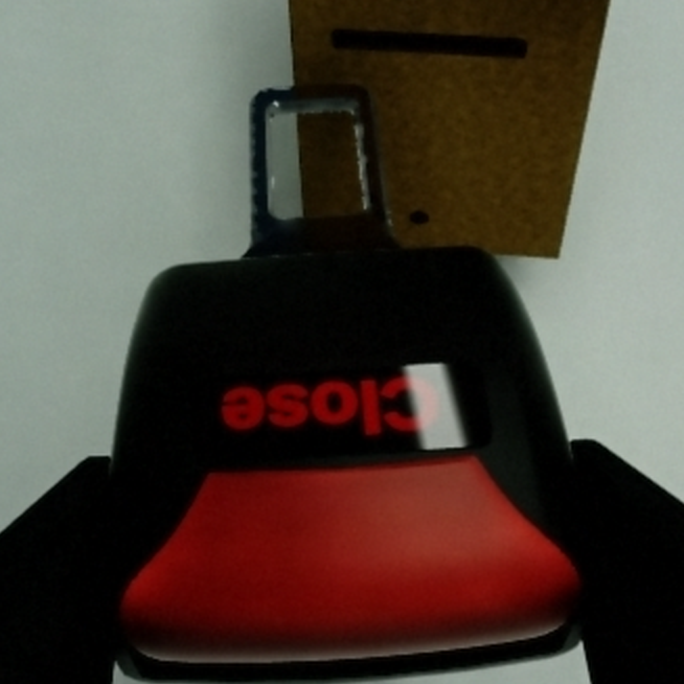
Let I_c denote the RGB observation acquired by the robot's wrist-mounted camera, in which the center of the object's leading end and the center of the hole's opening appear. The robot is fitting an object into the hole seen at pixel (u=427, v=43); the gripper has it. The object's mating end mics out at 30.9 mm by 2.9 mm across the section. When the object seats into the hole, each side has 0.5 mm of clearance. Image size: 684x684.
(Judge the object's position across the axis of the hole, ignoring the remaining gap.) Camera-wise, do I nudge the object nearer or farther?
nearer
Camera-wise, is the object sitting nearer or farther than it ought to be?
farther
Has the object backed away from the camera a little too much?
Yes
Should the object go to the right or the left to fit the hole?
It should go to the right.
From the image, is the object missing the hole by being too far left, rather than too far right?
Yes
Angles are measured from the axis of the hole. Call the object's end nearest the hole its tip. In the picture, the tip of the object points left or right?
left
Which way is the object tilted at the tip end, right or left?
Left
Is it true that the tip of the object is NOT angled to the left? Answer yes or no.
no
